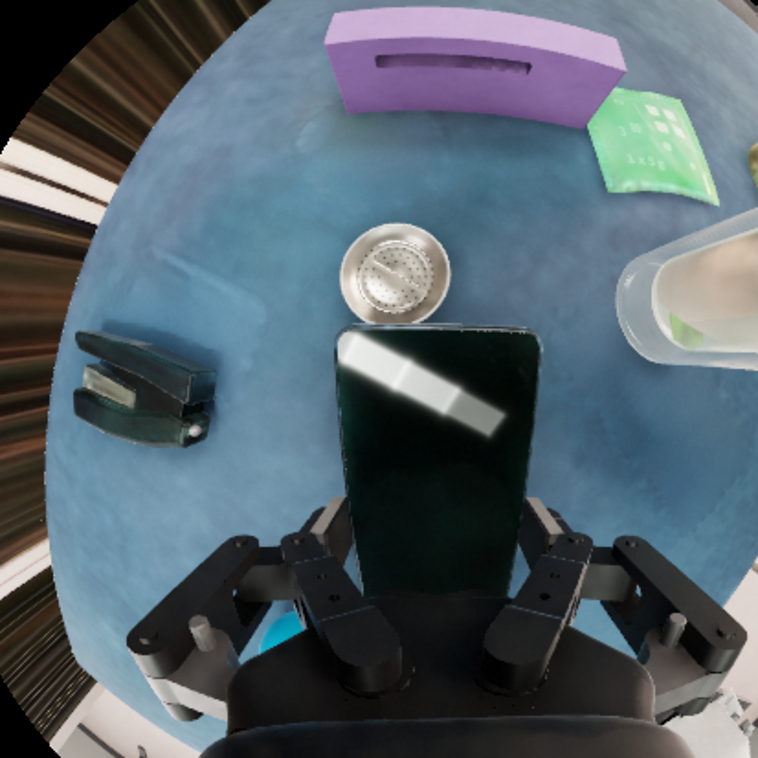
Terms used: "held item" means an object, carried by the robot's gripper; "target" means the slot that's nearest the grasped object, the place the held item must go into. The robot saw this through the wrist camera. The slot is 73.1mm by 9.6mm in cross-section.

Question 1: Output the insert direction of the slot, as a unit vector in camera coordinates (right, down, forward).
[0.02, -0.99, -0.15]
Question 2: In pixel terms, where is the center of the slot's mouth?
[453, 61]
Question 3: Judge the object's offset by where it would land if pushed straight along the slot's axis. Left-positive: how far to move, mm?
-3.7 mm
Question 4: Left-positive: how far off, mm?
3.7 mm
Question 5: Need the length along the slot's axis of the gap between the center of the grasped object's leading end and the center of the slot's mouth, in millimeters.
133.4 mm
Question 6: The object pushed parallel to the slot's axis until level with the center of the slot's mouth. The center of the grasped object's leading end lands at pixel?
[445, 49]
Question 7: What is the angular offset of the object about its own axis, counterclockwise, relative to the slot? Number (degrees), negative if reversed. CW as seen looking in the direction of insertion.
1
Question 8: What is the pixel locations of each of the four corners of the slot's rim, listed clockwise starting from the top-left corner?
[374, 55], [532, 63], [528, 75], [376, 68]
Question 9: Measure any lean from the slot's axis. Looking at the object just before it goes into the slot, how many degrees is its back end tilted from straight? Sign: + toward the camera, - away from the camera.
-10°
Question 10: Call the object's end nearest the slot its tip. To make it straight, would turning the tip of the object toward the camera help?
No
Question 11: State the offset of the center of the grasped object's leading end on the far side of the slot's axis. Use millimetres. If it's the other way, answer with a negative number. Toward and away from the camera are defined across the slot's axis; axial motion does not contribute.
-8.0
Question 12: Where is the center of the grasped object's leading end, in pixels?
[438, 323]
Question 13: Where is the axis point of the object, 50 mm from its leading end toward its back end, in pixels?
[436, 457]
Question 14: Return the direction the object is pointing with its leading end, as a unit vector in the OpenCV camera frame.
[0.02, -0.95, -0.33]
